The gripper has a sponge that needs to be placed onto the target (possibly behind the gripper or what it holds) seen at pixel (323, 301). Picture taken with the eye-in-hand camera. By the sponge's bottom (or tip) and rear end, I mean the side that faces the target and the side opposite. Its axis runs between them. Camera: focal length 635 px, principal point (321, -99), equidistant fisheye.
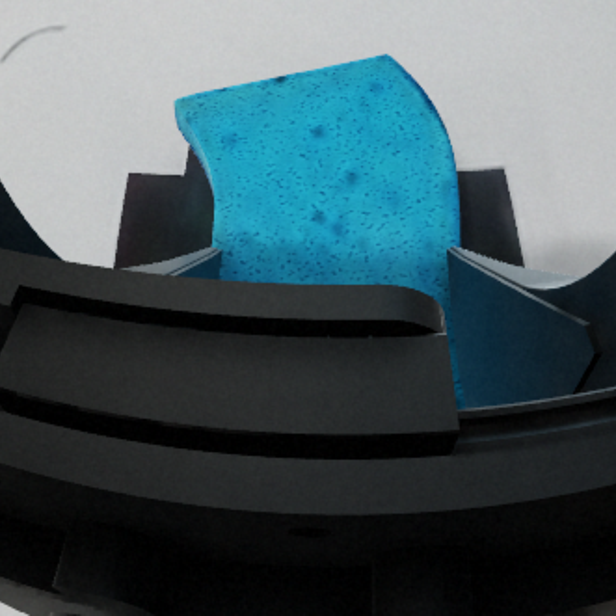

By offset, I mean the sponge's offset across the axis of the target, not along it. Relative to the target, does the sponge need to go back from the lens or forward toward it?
Back from the lens, 9 mm.
